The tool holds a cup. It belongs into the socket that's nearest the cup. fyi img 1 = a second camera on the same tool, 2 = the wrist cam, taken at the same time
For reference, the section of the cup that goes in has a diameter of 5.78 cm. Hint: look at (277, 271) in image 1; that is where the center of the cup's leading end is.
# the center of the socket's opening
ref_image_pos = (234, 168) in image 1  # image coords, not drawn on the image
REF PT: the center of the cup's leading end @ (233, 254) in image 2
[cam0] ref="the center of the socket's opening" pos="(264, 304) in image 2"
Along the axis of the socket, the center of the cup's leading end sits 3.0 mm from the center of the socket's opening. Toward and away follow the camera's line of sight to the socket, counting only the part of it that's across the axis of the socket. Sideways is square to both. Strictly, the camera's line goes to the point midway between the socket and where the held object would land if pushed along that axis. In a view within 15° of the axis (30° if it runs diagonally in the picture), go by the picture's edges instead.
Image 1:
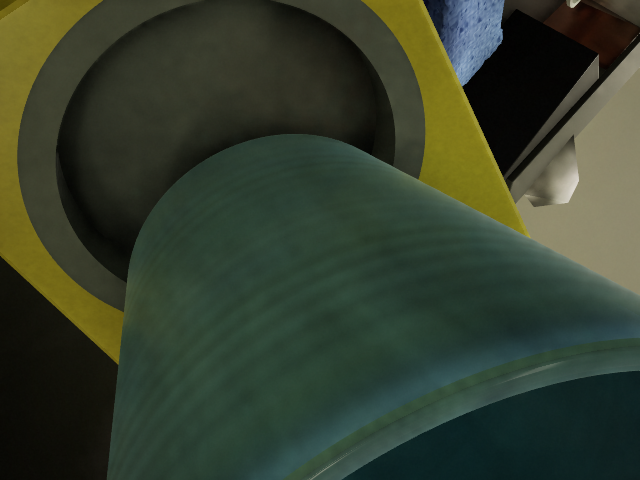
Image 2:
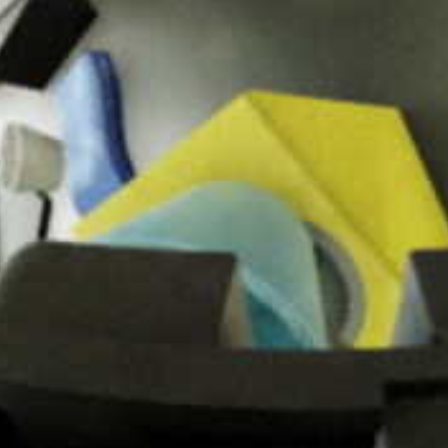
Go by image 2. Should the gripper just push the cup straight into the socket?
No. Tilt the cup's back end 6° toward the viewer, pivoting on its leading end. Shift the cup 16.4 mm to the right and 14.4 mm away from the viewer. Then push it straight in.
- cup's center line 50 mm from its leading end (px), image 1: (379, 453)
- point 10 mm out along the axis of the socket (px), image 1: (245, 196)
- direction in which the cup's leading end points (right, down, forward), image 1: [-0.31, -0.44, 0.84]
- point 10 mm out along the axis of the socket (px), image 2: (261, 315)
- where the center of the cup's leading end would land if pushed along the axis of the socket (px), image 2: (235, 251)
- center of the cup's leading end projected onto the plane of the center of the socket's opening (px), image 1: (274, 262)
